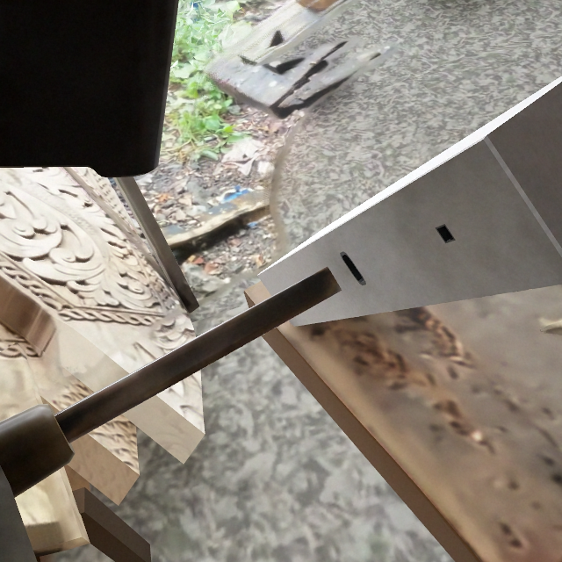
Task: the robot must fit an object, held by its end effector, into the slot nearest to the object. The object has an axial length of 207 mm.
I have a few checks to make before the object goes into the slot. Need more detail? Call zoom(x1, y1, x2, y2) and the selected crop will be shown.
zoom(230, 190, 390, 350)
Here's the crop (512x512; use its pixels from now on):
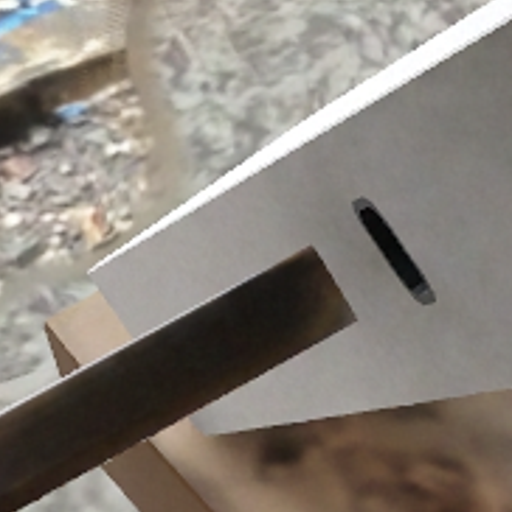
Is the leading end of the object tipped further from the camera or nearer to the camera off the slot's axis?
further
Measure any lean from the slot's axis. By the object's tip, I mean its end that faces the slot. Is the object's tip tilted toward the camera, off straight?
No.
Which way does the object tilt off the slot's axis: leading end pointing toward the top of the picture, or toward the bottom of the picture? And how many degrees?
7° down
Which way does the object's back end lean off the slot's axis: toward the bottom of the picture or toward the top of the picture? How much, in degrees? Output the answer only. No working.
7° up
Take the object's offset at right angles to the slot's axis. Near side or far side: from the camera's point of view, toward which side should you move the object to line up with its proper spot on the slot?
Far side
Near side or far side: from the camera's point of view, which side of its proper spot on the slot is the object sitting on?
Near side
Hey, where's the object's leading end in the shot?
(334, 282)
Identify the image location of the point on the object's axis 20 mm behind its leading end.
(167, 374)
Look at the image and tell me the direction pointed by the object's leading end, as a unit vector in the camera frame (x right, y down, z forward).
[0.83, -0.44, 0.35]
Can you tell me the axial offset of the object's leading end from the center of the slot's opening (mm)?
7.5
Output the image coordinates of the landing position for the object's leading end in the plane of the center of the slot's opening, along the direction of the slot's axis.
(391, 241)
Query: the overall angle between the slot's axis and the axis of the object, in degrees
9
